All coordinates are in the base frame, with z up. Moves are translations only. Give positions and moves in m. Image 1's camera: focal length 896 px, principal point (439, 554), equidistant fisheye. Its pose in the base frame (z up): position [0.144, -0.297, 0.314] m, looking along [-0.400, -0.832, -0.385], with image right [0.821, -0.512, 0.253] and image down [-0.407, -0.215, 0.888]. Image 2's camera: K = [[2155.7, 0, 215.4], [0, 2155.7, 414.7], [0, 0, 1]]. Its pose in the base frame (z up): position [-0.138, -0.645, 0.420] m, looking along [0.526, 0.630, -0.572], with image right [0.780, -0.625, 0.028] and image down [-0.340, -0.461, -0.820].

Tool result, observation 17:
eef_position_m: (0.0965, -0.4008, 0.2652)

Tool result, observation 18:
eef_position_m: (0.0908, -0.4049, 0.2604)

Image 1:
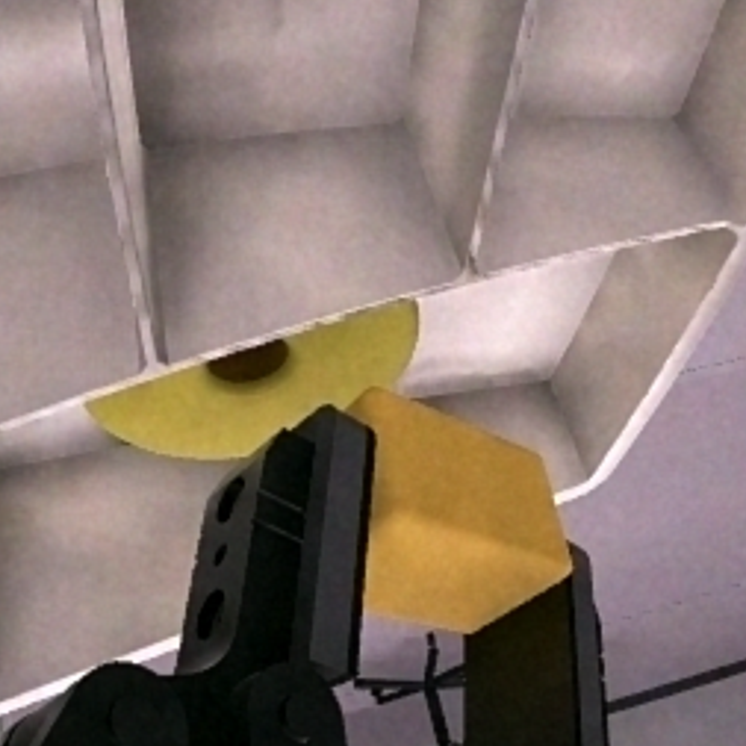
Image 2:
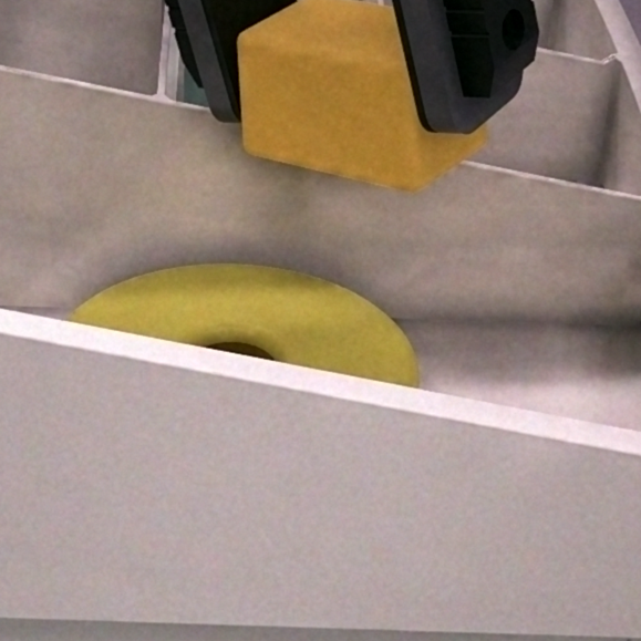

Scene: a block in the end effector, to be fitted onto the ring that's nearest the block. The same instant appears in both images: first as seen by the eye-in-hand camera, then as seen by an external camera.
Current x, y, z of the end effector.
(0.0908, -0.4049, 0.2604)
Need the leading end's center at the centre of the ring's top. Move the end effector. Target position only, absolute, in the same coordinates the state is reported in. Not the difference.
(0.0651, -0.4024, 0.2275)
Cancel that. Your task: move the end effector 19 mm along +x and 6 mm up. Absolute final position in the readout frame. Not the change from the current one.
(0.1098, -0.4049, 0.2664)
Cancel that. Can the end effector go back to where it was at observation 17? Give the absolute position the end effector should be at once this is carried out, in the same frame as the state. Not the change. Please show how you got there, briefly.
Now at (0.0908, -0.4049, 0.2604)
Move by (0.0057, 0.0041, 0.0048)
x: 0.0908 + 0.0057 = 0.0965
y: -0.4049 + 0.0041 = -0.4008
z: 0.2604 + 0.0048 = 0.2652
=> (0.0965, -0.4008, 0.2652)
